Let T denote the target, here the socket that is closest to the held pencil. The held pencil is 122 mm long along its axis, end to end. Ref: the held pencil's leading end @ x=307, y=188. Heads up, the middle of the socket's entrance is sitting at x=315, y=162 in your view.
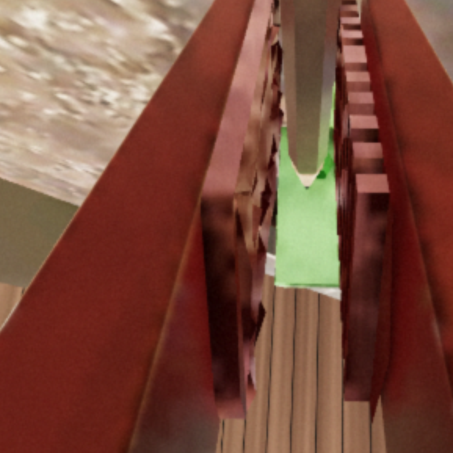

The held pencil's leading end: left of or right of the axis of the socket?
left

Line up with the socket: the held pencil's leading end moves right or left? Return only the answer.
right

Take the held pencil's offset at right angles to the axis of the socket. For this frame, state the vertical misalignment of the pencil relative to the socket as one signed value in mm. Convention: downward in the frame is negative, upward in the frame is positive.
-5.7 mm

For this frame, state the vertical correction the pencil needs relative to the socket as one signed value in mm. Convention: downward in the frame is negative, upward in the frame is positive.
+5.7 mm

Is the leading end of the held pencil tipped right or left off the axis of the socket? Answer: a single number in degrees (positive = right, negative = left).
-1

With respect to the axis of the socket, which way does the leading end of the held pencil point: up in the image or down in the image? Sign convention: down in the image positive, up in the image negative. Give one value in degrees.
9

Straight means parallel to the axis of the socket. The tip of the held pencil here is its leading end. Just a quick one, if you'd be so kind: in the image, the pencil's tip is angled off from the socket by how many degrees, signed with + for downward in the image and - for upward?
+9°

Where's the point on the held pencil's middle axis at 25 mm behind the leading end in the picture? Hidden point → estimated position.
x=307, y=142

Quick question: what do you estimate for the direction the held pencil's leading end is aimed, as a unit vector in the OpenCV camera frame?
[-0.01, 0.42, 0.91]

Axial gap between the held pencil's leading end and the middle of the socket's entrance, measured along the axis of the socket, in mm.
Unclear when looking along the axis: probably 0 to 5 mm. A side view would settle it.

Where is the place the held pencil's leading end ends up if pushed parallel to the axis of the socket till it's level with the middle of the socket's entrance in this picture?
x=307, y=188
